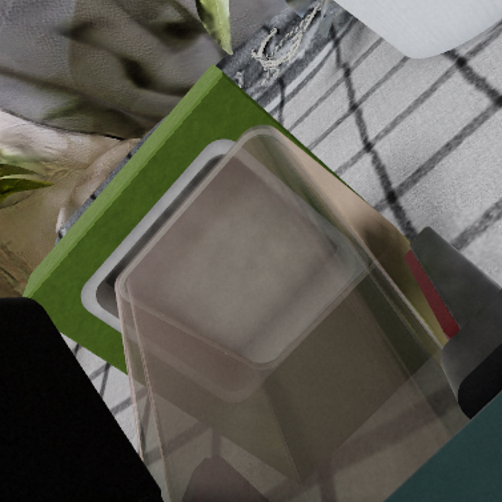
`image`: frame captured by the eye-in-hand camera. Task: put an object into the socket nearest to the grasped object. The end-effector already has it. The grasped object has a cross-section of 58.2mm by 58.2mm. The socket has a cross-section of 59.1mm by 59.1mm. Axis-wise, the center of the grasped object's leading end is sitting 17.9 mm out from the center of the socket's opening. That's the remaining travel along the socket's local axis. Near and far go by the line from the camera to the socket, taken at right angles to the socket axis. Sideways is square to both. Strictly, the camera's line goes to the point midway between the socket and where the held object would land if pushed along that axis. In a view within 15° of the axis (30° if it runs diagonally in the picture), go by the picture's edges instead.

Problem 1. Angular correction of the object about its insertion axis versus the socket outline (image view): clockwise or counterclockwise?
clockwise
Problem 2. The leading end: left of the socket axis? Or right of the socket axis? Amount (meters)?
right, 0.0107 m
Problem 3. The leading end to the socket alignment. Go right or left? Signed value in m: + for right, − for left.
-0.0107
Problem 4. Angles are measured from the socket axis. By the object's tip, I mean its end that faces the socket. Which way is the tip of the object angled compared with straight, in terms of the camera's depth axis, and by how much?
Toward the camera, 10°
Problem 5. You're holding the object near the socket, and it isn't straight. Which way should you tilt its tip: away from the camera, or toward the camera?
away
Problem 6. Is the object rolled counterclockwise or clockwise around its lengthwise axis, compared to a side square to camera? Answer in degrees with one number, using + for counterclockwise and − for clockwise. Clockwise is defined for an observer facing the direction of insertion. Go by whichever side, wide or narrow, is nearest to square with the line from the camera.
25
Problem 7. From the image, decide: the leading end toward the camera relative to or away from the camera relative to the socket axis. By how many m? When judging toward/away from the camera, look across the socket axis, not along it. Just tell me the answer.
toward, 0.0113 m
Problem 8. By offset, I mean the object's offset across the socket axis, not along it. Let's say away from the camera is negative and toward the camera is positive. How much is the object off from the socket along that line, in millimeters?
+11.3 mm
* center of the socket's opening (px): (229, 280)
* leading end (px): (262, 261)
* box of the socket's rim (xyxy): [87, 145, 363, 397]
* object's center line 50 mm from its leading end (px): (338, 410)
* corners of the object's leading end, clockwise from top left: (258, 113), (406, 234), (266, 375), (104, 289)
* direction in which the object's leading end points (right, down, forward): [-0.23, -0.44, 0.87]
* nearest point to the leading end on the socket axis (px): (240, 311)
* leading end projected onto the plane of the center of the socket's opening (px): (249, 235)
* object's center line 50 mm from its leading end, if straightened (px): (322, 379)
